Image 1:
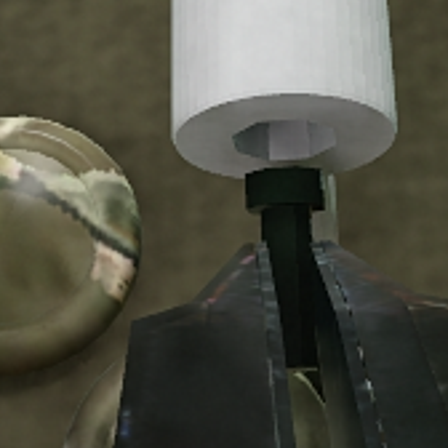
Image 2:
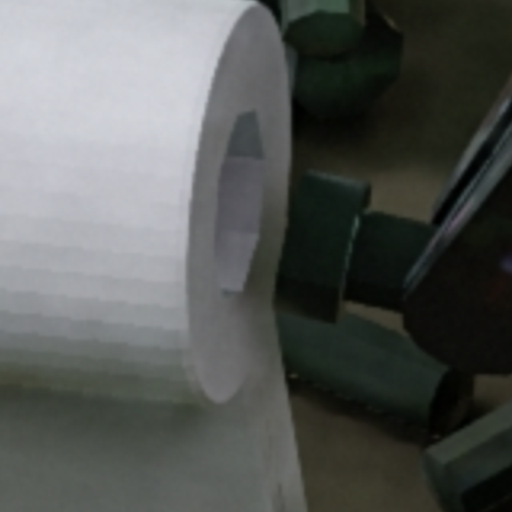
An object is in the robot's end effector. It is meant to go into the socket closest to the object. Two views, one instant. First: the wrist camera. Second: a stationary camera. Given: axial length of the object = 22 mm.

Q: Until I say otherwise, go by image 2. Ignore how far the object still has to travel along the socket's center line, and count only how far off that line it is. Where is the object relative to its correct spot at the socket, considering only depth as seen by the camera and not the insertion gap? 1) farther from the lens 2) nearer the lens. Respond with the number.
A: 1

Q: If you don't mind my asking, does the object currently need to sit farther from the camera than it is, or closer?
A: closer

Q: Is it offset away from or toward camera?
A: Away

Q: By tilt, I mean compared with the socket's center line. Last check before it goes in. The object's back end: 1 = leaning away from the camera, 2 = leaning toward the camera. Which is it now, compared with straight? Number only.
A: 1

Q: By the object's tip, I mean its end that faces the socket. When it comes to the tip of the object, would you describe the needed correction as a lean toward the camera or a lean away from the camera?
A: Away

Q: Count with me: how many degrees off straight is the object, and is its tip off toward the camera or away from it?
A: 8 degrees, toward the camera.

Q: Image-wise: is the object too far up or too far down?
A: Too far down

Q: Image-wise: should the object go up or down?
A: Up

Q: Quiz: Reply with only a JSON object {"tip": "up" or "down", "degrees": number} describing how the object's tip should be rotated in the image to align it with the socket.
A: {"tip": "down", "degrees": 7}
